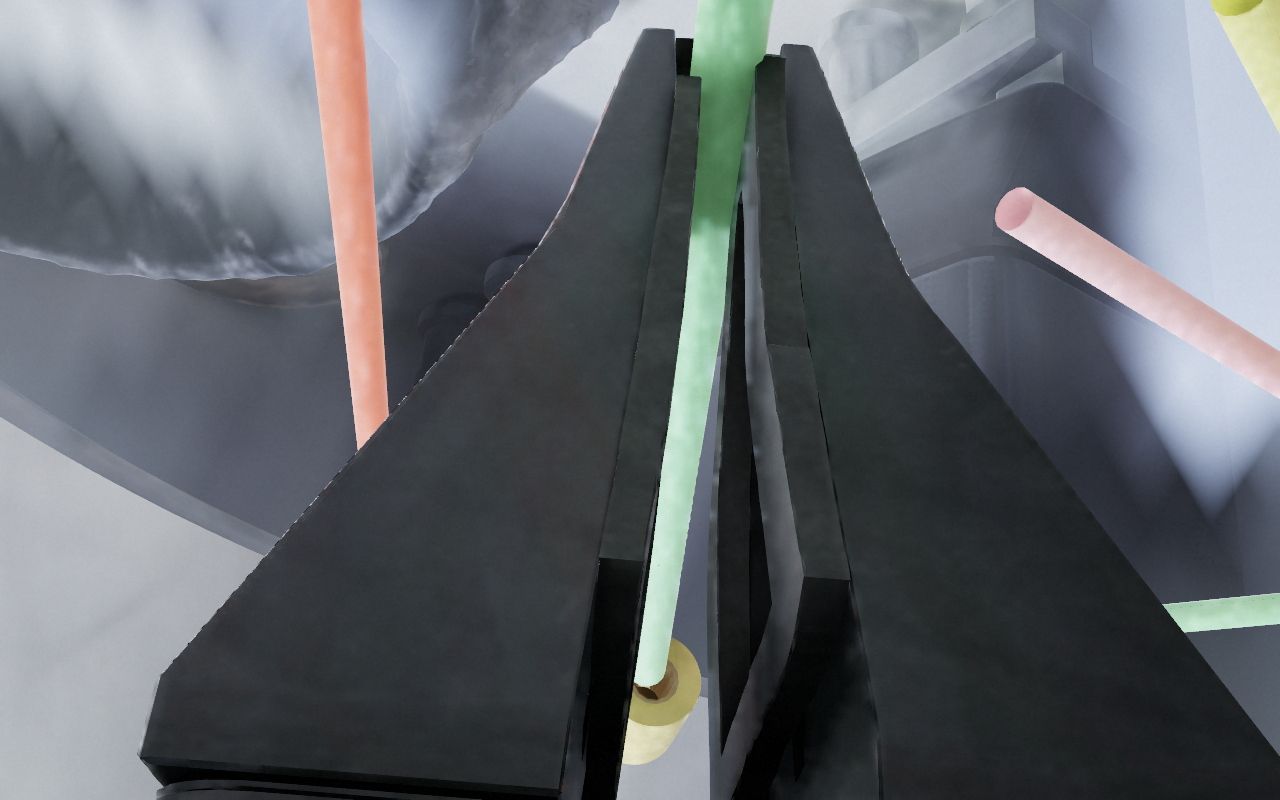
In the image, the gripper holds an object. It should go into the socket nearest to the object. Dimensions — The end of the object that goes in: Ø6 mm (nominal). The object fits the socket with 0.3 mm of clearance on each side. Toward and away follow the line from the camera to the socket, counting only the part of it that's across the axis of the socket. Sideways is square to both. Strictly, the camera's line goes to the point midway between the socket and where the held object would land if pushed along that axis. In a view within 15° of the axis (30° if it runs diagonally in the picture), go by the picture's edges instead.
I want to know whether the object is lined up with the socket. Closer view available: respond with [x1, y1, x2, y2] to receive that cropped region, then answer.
[550, 560, 710, 720]
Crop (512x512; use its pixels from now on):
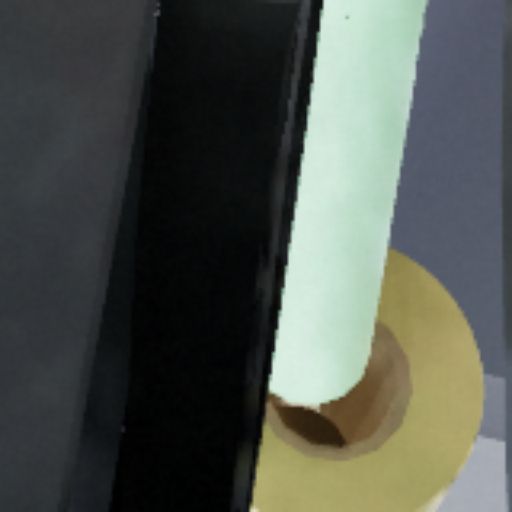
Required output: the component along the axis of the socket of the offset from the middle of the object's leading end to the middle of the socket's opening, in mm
5 mm
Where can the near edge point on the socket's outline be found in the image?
x=304, y=440
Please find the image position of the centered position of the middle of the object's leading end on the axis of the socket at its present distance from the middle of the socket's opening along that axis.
x=345, y=355
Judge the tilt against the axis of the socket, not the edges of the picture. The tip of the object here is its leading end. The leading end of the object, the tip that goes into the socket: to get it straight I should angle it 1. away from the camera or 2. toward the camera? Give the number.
1
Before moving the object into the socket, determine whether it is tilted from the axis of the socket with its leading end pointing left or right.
Right
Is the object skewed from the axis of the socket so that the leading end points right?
Yes
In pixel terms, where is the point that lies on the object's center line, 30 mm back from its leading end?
x=343, y=86
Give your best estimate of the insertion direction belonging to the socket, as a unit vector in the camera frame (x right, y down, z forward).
[-0.12, 0.42, 0.90]
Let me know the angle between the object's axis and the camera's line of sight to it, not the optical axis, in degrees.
22°
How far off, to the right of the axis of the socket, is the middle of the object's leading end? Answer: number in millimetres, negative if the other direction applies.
-2
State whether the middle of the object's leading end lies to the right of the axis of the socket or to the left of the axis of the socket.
Left
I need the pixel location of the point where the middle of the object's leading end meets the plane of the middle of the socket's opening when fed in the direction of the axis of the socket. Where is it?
x=296, y=372
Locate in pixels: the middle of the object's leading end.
x=308, y=346
